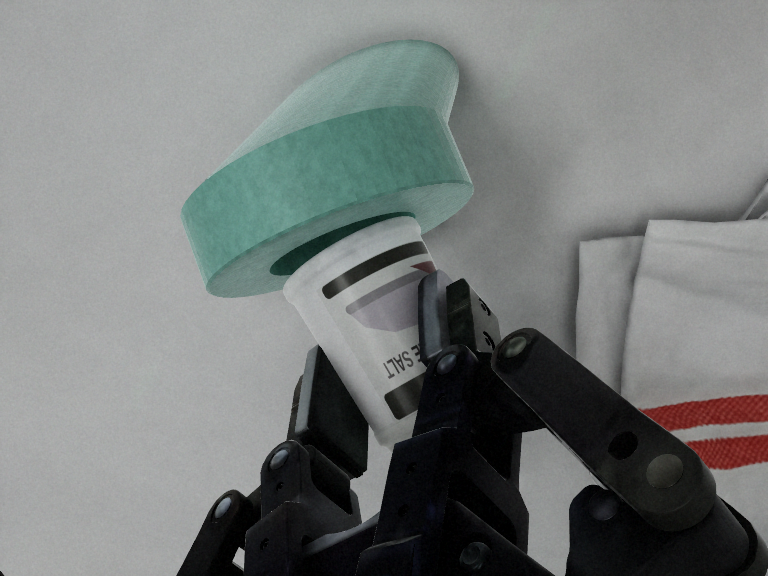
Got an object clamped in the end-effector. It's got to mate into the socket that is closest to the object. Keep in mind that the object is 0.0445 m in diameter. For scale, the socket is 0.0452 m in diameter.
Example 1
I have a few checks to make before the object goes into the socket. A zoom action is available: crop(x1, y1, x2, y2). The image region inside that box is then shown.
crop(230, 170, 510, 450)
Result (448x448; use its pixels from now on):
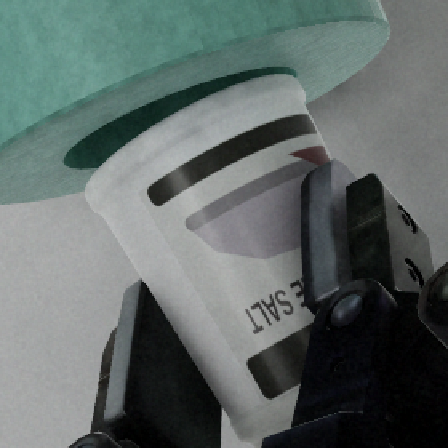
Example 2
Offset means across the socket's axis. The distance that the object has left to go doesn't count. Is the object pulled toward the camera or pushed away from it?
pushed
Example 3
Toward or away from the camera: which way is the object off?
Away from the camera
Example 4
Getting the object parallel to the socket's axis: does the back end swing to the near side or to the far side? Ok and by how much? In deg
Far side, 1°
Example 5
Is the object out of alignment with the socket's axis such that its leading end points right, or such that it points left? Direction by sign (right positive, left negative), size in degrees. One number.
-7
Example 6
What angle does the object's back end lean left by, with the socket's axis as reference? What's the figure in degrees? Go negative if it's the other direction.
-7
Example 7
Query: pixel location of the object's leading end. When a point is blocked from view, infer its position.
[189, 134]
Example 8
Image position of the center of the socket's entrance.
[181, 120]
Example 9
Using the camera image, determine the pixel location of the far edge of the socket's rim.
[190, 141]
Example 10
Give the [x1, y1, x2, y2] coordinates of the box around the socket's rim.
[63, 67, 296, 168]
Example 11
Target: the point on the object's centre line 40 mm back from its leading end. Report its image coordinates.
[296, 328]
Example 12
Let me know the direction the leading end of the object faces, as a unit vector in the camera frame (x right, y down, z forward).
[-0.48, -0.87, 0.14]
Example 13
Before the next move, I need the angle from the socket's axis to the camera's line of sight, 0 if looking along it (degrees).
78°
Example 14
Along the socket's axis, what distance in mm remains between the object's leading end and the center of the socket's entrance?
2 mm
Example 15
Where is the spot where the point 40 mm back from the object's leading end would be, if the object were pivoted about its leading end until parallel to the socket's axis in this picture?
[270, 340]
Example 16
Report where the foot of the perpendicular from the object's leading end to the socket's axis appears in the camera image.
[186, 132]
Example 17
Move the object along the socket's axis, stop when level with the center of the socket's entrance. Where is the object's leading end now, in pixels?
[185, 122]
